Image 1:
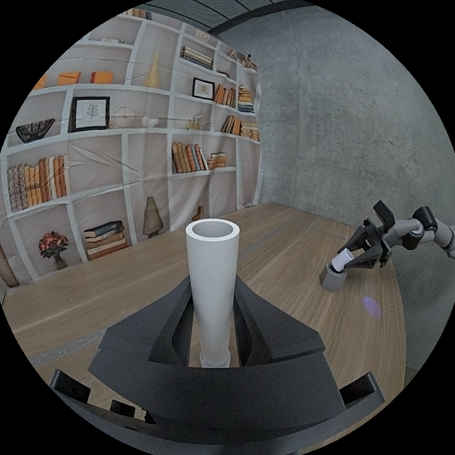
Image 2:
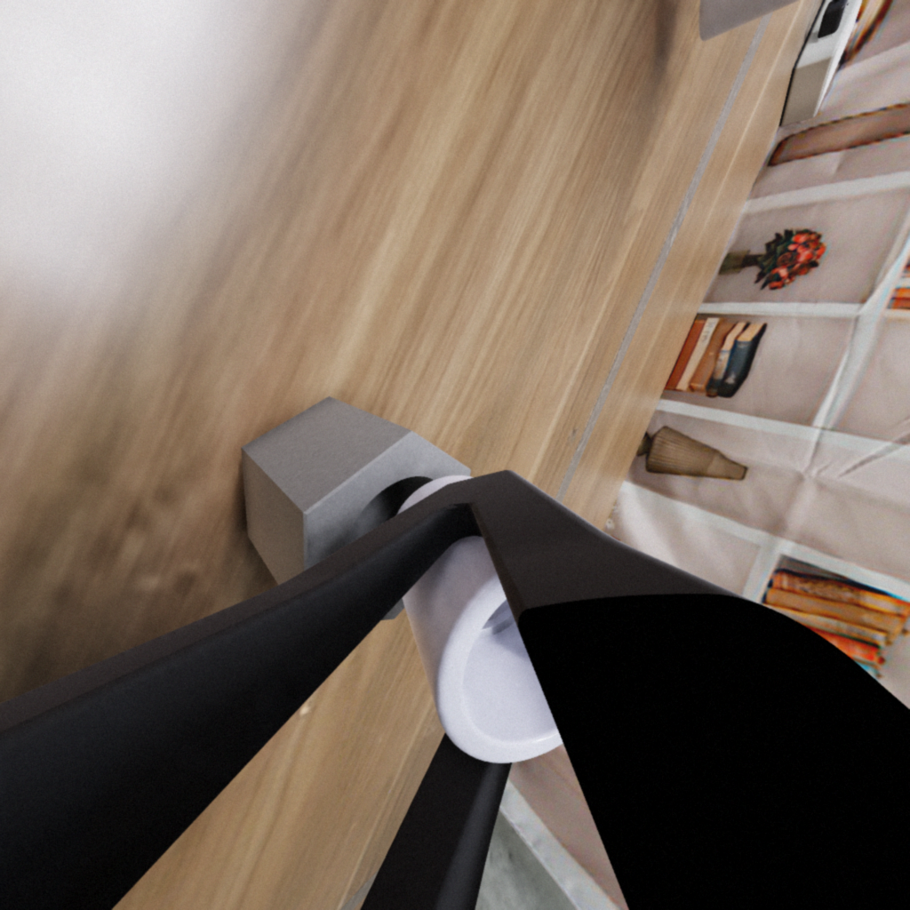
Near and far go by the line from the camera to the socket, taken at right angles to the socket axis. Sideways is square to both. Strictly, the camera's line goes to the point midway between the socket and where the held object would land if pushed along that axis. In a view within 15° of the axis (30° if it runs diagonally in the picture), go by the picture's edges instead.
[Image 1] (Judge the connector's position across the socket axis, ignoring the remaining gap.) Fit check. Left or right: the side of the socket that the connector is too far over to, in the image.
Left
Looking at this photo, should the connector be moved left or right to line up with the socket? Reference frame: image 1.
It should be moved right.
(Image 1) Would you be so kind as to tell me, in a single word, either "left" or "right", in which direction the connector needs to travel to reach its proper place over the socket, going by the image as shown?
right
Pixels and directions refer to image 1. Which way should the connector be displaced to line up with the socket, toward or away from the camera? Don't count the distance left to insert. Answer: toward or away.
away
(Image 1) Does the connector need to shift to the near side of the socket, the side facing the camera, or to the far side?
far
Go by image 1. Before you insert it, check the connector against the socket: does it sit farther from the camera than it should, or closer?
Closer
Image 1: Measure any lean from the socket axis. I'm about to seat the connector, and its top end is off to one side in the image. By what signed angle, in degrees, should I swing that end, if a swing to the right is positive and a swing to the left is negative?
-29°
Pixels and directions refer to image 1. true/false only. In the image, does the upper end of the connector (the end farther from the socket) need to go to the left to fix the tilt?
true
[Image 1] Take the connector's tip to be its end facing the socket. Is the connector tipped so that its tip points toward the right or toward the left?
Its tip points toward the left.
